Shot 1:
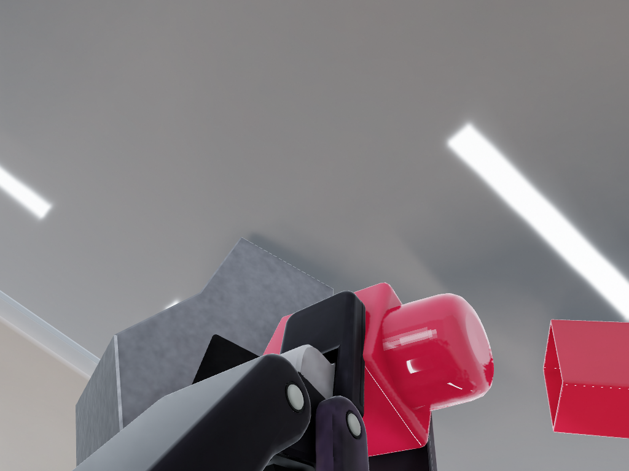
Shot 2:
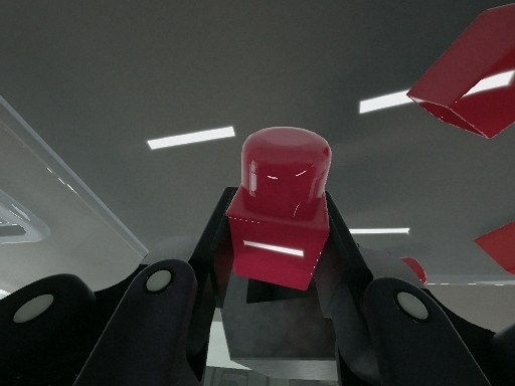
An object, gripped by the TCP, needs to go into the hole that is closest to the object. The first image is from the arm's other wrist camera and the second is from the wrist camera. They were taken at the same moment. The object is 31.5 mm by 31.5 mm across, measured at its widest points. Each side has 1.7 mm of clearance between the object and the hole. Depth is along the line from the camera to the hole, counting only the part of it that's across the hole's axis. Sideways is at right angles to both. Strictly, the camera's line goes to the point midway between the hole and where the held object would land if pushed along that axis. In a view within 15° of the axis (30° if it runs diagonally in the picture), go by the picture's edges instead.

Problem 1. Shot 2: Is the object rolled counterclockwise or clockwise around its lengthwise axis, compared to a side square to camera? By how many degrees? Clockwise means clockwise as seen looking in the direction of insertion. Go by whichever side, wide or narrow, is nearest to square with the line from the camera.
clockwise, 3°
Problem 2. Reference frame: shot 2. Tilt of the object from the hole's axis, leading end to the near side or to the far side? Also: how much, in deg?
far side, 13°
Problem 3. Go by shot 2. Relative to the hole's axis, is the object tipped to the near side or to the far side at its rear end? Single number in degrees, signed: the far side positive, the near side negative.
-13
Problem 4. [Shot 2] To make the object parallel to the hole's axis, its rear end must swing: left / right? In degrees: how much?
left, 21°
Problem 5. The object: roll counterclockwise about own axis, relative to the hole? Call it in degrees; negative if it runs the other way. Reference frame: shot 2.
-9
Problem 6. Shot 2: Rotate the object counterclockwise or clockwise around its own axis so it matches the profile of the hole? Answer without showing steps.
counterclockwise
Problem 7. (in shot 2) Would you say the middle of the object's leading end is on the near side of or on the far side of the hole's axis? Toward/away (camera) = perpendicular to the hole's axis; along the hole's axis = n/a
near side
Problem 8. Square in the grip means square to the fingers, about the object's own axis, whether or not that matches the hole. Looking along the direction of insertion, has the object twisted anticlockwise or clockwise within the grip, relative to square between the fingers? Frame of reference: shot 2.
clockwise
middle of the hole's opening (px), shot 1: (244, 398)
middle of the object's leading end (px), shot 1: (294, 388)
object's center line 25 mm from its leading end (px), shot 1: (366, 369)
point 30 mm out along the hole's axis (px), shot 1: (287, 353)
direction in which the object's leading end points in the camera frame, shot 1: [-0.81, 0.35, 0.48]
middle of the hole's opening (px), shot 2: (275, 268)
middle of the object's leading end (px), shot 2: (274, 250)
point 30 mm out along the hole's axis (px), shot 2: (254, 237)
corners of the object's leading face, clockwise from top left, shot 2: (251, 221), (306, 231), (306, 291), (233, 274)
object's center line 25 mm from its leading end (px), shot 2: (278, 214)
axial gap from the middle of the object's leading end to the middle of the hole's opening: 22 mm
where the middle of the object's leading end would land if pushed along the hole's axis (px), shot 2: (288, 272)
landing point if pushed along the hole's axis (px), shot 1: (261, 418)
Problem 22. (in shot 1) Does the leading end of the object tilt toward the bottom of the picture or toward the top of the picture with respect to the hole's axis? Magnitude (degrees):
up, 22°
